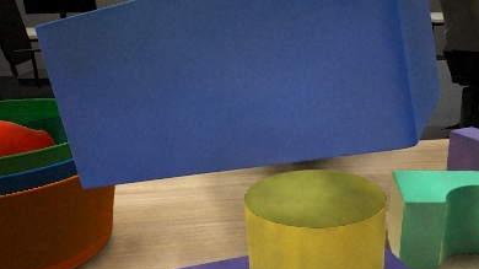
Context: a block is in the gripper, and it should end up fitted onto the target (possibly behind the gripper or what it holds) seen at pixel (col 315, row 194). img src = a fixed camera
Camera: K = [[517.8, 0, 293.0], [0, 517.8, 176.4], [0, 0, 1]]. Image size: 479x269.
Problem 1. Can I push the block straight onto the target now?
Not yet. Tilt the block's rear end 10° right and 8° toward the camera, pivoting on its lower end. Shift the block 7.0 mm right and 5.6 mm toward the camera. Then slide it straight on.
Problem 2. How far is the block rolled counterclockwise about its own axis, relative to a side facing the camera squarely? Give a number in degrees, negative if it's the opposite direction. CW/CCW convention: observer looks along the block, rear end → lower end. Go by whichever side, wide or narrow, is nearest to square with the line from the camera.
-21
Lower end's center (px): x=288, y=134
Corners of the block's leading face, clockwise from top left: x=78, y=190, x=226, y=127, x=442, y=93, x=417, y=150
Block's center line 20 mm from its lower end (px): x=273, y=60
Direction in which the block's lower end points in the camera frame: [0.19, 0.96, 0.22]
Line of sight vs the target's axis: 67°
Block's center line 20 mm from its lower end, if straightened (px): x=287, y=59
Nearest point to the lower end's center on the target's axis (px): x=315, y=140
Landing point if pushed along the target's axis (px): x=289, y=186
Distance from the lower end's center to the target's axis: 9.0 mm
